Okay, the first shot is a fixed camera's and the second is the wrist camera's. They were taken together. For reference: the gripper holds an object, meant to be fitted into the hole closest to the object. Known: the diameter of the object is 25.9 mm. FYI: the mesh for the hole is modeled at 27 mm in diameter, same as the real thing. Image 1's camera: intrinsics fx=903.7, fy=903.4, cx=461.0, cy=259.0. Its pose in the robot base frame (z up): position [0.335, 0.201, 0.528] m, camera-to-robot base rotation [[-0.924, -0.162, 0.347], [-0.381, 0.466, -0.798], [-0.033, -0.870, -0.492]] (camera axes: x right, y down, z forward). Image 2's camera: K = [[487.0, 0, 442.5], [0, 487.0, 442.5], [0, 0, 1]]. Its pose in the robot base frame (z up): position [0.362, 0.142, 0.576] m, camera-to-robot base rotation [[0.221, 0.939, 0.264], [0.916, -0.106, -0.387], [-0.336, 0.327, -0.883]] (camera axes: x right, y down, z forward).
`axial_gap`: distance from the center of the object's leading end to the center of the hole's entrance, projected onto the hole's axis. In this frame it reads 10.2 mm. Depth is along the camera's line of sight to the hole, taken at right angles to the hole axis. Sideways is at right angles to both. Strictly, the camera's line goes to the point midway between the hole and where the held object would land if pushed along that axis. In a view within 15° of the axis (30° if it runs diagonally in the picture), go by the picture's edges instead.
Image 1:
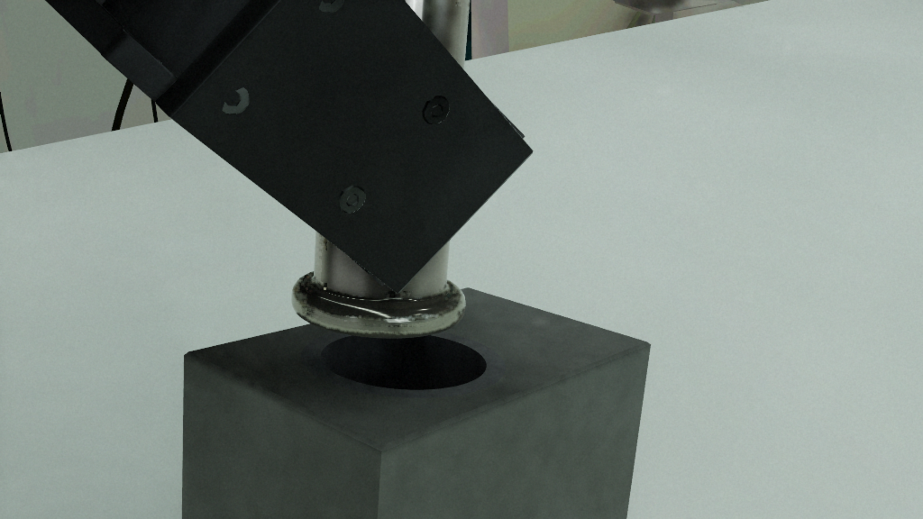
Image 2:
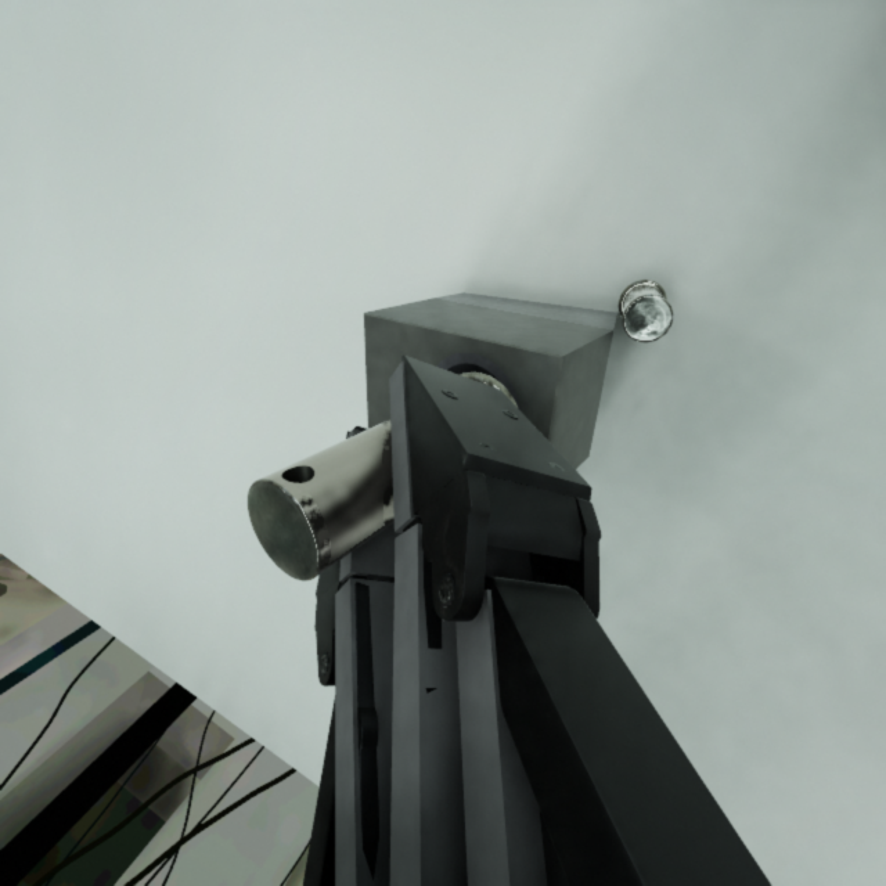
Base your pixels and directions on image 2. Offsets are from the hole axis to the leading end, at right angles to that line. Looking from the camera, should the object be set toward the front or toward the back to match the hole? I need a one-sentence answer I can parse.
It should be set toward the back.
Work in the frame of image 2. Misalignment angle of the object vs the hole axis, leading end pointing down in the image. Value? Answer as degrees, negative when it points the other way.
0
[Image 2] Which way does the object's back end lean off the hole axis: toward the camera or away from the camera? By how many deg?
0 deg
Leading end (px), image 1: (378, 313)
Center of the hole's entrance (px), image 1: (404, 358)
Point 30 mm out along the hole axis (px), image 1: (417, 176)
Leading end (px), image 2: (481, 417)
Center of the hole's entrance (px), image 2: (471, 408)
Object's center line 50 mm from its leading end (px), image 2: (343, 496)
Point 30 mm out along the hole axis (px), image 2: (405, 442)
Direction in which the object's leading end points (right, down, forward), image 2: [0.60, -0.34, 0.73]
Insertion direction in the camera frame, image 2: [0.59, -0.34, 0.73]
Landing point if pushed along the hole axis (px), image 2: (500, 406)
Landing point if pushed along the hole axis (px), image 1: (374, 377)
